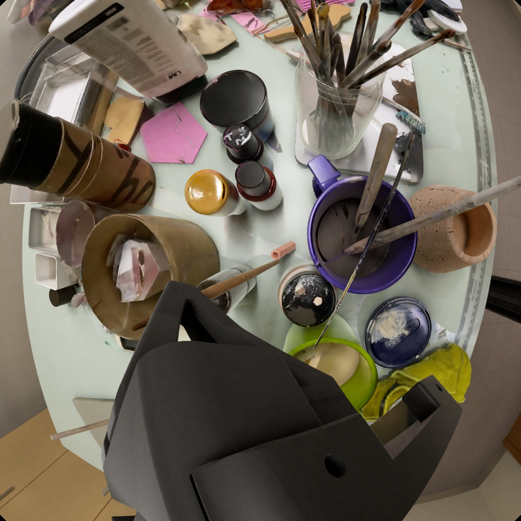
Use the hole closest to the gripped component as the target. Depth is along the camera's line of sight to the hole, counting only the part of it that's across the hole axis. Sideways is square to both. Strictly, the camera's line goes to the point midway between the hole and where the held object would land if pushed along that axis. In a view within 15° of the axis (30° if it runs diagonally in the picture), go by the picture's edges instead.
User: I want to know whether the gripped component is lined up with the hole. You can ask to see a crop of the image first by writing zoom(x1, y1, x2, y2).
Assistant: zoom(220, 200, 320, 300)
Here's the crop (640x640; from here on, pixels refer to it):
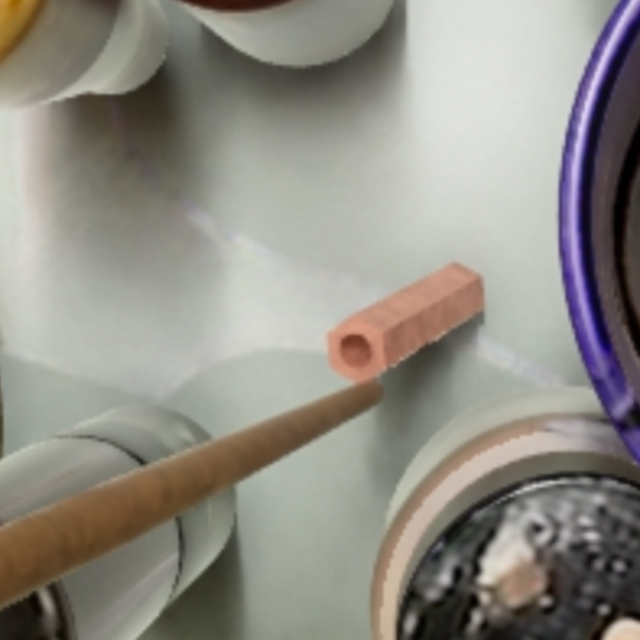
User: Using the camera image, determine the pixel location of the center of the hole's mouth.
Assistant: (355, 351)
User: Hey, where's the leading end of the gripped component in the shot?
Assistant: (375, 391)
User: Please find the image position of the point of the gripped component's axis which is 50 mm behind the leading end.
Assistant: (240, 454)
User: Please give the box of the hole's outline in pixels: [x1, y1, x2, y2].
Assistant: [339, 333, 372, 368]
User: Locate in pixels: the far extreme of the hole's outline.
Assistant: (342, 359)
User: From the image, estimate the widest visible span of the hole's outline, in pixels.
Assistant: 36 px
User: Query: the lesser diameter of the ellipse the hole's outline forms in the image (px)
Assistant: 31 px
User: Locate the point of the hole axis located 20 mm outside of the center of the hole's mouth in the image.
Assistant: (293, 386)
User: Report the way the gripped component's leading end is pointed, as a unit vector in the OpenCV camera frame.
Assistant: [0.38, -0.14, 0.92]
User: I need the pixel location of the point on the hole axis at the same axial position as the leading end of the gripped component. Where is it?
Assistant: (351, 353)
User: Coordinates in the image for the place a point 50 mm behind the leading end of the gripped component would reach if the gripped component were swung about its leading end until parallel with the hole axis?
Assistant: (200, 502)
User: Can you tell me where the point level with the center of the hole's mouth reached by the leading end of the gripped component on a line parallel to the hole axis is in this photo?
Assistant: (379, 388)
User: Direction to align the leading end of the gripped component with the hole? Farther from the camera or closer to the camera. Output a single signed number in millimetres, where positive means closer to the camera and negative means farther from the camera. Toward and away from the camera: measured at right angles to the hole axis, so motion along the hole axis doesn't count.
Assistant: 0
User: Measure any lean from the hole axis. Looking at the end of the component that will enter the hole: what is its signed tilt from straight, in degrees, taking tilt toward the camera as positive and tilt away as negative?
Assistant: -9°
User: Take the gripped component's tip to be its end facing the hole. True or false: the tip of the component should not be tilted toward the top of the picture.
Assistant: False
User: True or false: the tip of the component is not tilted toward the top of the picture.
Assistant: True
